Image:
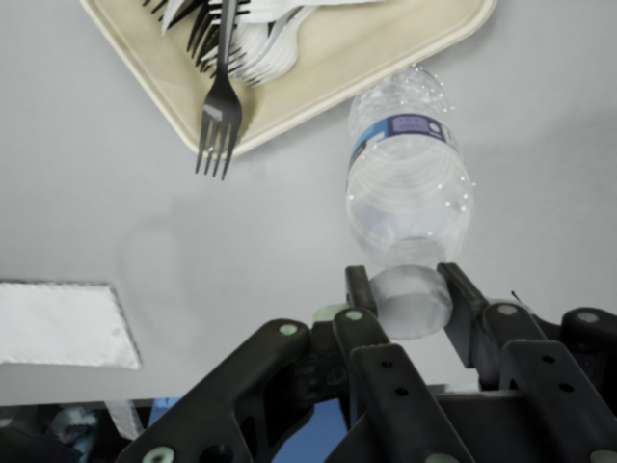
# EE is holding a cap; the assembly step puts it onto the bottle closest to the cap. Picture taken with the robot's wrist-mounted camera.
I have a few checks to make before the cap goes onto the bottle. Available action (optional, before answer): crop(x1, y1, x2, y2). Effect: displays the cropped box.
crop(290, 160, 490, 360)
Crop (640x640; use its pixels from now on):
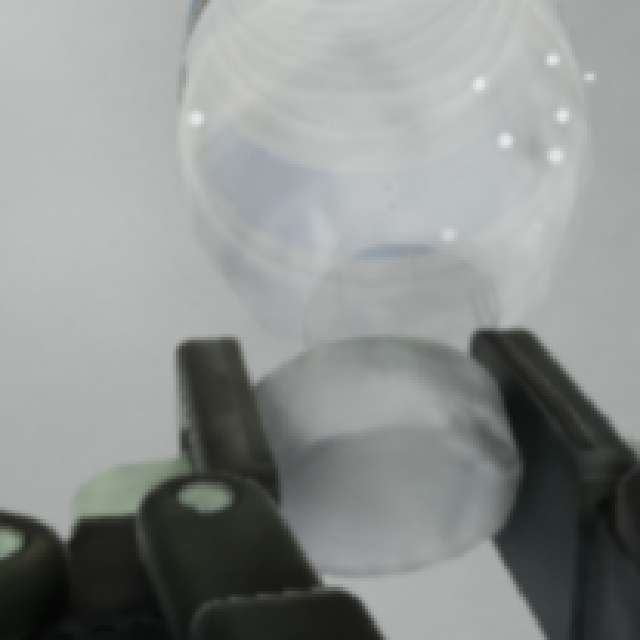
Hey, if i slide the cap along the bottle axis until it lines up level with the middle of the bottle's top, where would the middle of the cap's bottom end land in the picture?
(357, 324)
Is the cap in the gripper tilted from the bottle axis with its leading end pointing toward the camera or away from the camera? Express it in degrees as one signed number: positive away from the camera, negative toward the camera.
-12
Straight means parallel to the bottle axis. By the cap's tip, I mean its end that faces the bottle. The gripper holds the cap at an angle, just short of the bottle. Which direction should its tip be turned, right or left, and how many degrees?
Right, 6 degrees
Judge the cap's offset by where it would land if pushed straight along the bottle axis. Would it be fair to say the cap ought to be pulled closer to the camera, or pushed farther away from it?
pushed
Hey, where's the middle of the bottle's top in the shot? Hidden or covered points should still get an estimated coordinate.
(405, 367)
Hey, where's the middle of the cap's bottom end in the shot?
(364, 417)
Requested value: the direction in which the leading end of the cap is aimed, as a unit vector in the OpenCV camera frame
[-0.02, -0.71, 0.71]
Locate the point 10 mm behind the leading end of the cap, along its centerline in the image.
(380, 492)
